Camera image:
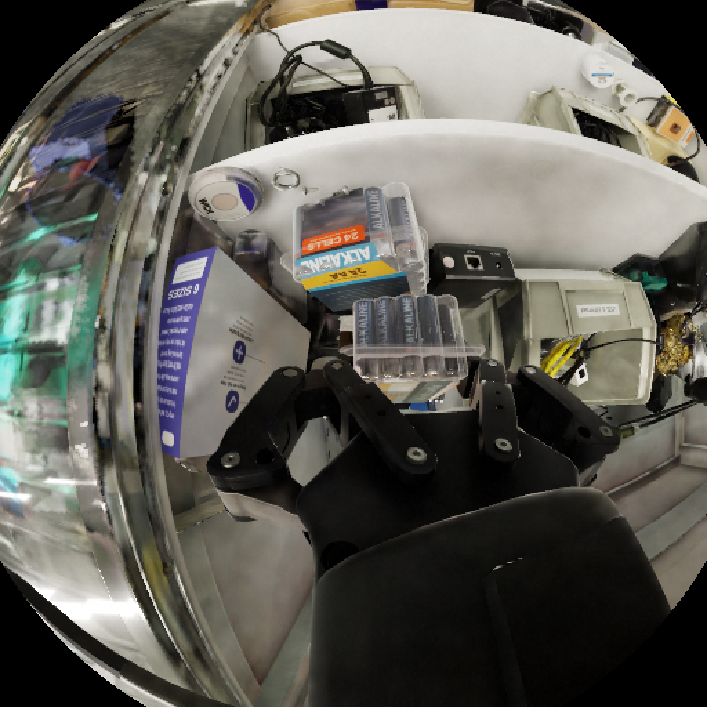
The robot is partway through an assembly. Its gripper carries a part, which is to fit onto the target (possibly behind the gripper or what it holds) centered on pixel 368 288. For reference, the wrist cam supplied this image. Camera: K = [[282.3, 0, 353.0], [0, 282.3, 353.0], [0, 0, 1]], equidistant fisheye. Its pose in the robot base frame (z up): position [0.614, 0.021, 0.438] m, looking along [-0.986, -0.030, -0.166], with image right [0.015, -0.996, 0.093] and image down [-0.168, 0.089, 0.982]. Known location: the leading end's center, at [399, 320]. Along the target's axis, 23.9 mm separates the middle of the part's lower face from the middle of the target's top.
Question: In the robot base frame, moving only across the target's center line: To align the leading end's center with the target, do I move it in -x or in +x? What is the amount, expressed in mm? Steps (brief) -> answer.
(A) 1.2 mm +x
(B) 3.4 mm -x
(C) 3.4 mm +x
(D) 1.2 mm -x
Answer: Move right ≈ -16.4 mm, along [0.16, -0.99, 0.00]
Move away from the camera ≈ 0.8 mm, along [-0.99, -0.16, 0.00]
x: -16.4 × 0.16 + 0.8 × -0.99 = -3.4 mm
So: B

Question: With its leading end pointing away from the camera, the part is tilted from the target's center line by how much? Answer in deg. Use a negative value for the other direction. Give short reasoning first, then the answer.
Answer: If it were straight, the part would be seen about 75° from end-on
It's seen about 64° from end-on
Its tail end leans 75 - 64 = 11° toward the camera, so its leading end points away from the camera
So: +11

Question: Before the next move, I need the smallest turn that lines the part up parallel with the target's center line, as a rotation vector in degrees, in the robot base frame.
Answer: [5, -10, 0]

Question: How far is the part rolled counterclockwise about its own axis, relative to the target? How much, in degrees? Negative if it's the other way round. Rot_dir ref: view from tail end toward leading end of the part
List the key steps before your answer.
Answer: Across its leading end, its midline runs from [354, 321] to [443, 321]
Matched to the target, that would run from [355, 326] to [444, 315]
So it's rolled about 15° clockwise
So: -15

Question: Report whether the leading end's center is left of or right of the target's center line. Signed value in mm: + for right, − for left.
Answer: +16.4

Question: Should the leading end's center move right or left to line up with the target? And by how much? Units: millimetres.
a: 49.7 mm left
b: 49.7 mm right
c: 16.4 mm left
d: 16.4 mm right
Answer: c

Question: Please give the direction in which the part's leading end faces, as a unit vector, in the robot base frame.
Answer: [-0.17, -0.09, -0.98]

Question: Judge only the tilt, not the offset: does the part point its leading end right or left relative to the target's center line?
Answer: right

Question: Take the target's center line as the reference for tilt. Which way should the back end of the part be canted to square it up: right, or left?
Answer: It should be canted right.

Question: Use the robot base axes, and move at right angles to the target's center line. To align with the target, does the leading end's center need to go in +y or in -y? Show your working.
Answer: Move right ≈ -16.4 mm, along [0.16, -0.99, 0.00]
Move away from the camera ≈ 0.8 mm, along [-0.99, -0.16, 0.00]
y: -16.4 × -0.99 + 0.8 × -0.16 = 16.1 mm
So: +y

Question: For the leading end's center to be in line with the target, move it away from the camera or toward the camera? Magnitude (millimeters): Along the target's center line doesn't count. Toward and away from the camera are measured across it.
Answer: Hard to tell from this view: probably between 5.0 mm toward and 5.0 mm away. A closer look or another angle would help.
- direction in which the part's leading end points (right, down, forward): [-0.01, -0.94, 0.33]
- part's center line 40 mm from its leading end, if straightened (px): [407, 387]
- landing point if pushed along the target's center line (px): [394, 284]
